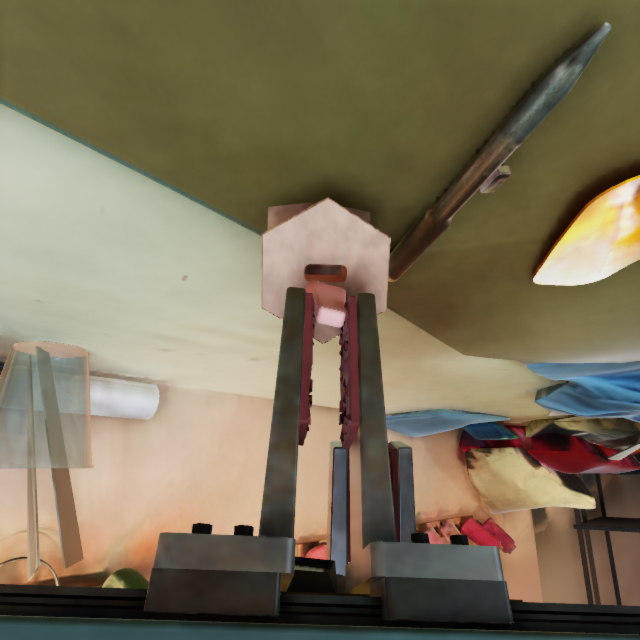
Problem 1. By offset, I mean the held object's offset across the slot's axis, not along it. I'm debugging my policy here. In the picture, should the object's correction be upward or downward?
Upward
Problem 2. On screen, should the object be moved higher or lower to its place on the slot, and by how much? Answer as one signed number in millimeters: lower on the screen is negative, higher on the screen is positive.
+5.7 mm
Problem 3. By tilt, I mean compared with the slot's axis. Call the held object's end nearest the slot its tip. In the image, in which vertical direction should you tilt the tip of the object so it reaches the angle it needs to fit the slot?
Down
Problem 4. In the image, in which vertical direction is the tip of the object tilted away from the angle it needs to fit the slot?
Up
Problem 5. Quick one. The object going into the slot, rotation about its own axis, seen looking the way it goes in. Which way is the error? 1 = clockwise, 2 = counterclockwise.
1
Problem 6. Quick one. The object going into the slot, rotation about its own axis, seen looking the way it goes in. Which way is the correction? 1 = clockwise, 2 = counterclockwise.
2
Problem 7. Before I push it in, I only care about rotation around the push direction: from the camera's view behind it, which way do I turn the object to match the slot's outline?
Counterclockwise
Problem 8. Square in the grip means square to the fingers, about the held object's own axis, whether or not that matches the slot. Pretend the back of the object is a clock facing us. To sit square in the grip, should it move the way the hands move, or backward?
It should move backward, 9°.
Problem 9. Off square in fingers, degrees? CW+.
+9°
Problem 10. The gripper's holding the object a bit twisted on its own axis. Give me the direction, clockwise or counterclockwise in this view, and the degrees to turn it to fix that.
Counterclockwise, 9°
